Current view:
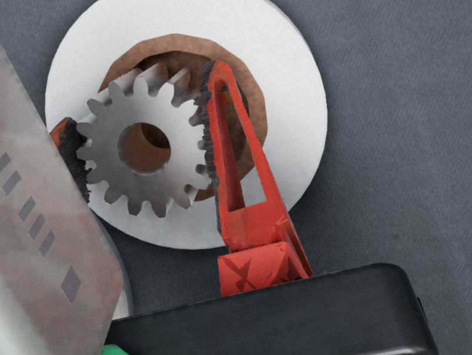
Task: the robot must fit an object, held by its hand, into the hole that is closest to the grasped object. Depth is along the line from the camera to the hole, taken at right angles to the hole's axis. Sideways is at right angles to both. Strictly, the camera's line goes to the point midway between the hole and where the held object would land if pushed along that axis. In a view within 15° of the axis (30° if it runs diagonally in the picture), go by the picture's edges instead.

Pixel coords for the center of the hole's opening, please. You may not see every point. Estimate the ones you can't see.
(178,121)

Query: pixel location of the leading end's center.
(163,126)

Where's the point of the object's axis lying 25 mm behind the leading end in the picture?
(143,149)

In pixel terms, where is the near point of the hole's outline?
(215,61)

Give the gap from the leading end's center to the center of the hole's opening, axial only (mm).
6.8 mm

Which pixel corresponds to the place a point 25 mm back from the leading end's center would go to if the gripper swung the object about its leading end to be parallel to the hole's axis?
(147,152)

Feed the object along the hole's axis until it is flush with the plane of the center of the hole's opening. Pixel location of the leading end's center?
(167,120)

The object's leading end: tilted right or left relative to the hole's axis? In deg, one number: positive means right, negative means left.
+3

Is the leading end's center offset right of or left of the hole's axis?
Left
